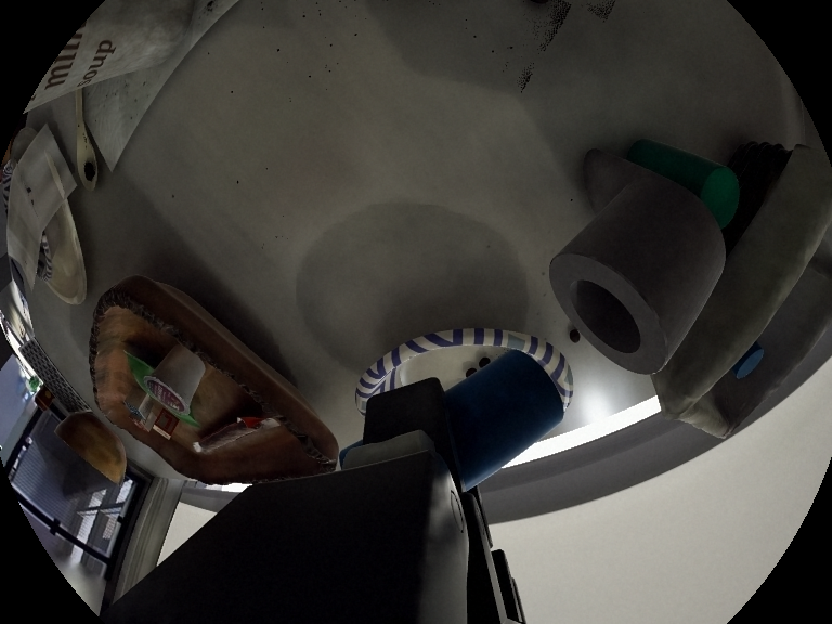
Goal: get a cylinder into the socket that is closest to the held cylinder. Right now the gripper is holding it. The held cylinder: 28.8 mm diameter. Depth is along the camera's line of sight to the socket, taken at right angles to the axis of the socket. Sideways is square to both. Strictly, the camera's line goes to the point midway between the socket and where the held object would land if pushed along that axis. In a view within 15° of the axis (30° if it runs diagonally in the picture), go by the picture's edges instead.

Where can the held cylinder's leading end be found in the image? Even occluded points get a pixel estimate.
(533, 387)

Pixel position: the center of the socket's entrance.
(603, 318)

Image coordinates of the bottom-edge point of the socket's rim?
(635, 351)

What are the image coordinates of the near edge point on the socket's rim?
(619, 300)

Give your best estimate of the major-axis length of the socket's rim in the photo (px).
94 px

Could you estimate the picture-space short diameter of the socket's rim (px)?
41 px

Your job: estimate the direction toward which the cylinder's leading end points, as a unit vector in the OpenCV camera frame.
[0.86, -0.47, 0.20]

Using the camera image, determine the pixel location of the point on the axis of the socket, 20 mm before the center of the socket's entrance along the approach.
(565, 358)

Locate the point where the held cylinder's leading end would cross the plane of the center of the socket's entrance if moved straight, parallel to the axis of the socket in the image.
(603, 316)

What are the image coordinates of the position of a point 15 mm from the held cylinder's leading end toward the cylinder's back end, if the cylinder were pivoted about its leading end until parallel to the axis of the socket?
(497, 418)

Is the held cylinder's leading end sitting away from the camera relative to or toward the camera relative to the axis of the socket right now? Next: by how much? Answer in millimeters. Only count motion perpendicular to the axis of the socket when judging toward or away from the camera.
toward, 0.3 mm

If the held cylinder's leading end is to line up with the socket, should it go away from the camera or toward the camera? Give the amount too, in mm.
away, 0.3 mm

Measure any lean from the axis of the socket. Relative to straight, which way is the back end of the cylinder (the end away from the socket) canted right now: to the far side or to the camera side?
Camera side

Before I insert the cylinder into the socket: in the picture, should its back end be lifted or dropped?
Dropped

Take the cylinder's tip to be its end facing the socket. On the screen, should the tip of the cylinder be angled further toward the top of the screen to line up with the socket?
Yes
